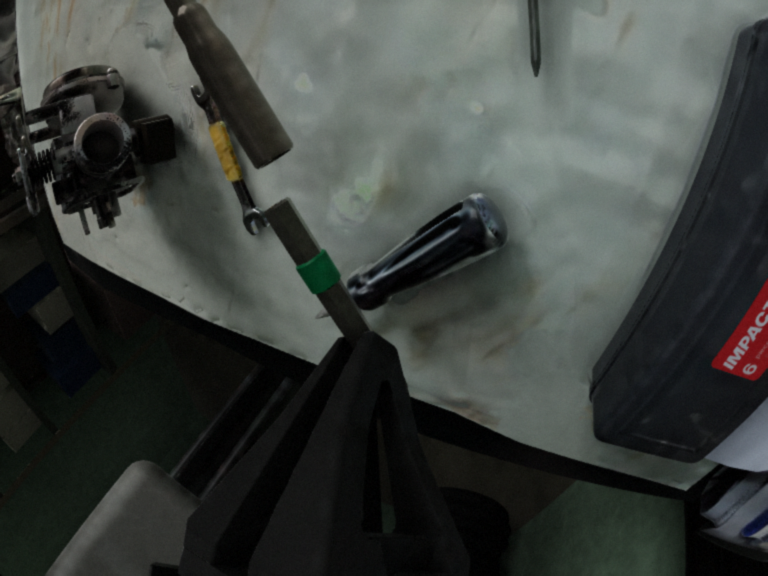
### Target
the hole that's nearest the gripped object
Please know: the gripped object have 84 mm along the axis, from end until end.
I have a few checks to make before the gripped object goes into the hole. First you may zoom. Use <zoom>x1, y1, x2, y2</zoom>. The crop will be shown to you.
<zoom>190, 120, 370, 300</zoom>
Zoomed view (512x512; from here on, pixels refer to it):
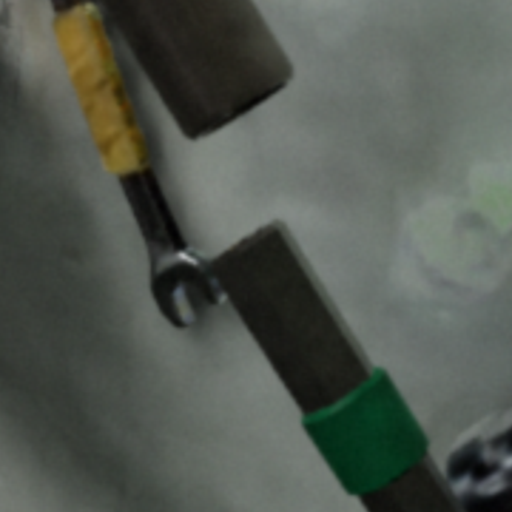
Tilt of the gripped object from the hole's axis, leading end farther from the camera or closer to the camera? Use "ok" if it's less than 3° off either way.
ok
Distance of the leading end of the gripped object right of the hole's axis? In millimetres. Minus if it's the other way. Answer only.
-7
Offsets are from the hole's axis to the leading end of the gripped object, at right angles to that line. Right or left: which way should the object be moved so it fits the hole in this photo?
right
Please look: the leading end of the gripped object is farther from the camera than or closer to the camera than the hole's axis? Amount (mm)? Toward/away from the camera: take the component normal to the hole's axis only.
Hard to tell from this view: probably between 5 mm closer and 10 mm farther. I'd look again from closer, or from another side.
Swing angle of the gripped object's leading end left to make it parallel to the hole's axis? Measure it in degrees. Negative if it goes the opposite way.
1
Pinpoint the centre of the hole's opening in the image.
x=244, y=109
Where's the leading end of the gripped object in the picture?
x=243, y=239
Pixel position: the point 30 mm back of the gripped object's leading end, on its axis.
x=397, y=480
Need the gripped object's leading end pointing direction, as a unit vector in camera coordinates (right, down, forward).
[-0.48, -0.80, -0.36]
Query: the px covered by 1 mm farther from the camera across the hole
0.8
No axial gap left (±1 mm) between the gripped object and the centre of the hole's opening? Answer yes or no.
no
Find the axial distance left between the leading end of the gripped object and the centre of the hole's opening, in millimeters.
11 mm
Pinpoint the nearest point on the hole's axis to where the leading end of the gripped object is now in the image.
x=302, y=202
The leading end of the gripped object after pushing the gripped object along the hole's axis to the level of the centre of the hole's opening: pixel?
x=186, y=149
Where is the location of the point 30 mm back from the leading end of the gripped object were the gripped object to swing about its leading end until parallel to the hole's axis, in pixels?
x=401, y=478
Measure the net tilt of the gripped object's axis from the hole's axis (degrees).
1°
